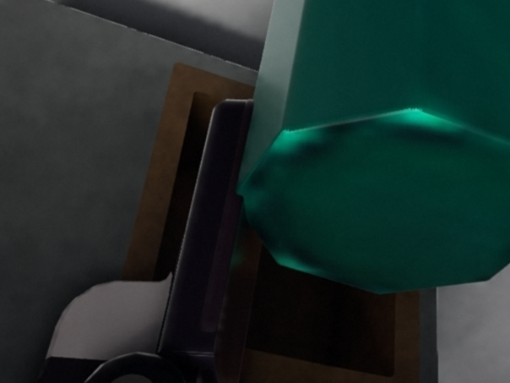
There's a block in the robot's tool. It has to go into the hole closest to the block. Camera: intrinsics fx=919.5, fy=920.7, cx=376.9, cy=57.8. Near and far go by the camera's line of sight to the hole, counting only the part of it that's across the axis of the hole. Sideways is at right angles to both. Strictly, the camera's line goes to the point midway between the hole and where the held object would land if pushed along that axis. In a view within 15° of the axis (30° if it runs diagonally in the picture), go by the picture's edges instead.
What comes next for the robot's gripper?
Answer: Roll the block 3° counterclockwise, as seen from its rear end. Move the block 4 mm closer to the camera. Then guide it straight in.

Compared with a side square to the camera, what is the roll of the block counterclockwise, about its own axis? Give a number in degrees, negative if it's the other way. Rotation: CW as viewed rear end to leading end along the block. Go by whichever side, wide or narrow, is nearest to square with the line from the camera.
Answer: 27

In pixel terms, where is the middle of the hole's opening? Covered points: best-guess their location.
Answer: [287, 228]

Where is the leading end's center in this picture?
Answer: [342, 164]

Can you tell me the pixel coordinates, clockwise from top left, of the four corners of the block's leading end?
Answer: [302, 47], [402, 87], [388, 300], [266, 261]

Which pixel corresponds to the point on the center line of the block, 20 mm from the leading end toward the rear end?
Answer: [405, 90]

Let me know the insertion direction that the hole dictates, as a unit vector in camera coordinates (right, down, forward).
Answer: [-0.46, 0.57, 0.69]

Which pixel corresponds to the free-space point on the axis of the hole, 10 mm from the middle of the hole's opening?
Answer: [313, 199]

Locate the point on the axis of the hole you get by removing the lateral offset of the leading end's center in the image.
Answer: [328, 182]

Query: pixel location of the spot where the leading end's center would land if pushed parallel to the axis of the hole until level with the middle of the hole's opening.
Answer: [301, 210]

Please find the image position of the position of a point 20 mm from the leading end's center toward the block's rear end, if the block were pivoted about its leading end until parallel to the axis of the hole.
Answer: [404, 93]
